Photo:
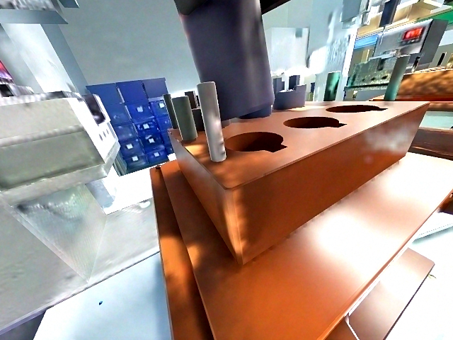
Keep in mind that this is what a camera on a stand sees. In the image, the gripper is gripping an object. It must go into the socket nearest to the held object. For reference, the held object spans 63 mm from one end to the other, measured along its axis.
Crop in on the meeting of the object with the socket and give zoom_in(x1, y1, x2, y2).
zoom_in(90, 0, 320, 230)
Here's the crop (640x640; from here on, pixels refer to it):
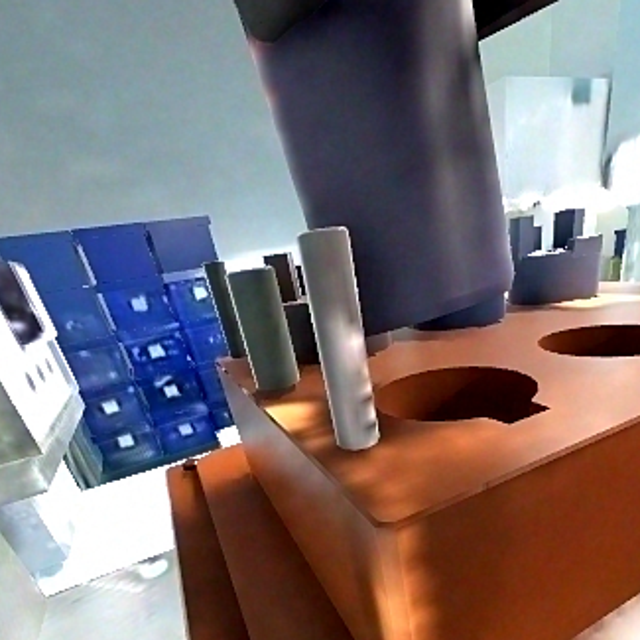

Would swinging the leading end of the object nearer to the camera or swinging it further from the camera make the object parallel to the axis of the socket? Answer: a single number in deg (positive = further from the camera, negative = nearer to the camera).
4.1

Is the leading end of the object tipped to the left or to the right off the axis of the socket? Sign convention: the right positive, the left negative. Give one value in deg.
9.5

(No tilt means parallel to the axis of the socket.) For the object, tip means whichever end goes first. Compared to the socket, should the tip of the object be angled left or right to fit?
Left.

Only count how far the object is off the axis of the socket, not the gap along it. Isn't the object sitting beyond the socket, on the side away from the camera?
Yes

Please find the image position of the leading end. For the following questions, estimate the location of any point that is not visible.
(426, 313)

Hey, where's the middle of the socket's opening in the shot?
(459, 392)

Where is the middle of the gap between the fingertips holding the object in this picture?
(323, 13)

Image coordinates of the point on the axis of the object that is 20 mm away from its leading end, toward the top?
(393, 177)

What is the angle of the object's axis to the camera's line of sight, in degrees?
86.0°

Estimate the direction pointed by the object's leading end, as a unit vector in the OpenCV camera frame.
[0.29, 0.88, 0.38]

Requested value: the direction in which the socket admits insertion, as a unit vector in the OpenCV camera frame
[0.14, 0.87, 0.48]

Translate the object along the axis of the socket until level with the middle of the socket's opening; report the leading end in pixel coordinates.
(432, 389)

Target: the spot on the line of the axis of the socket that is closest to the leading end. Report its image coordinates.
(455, 312)
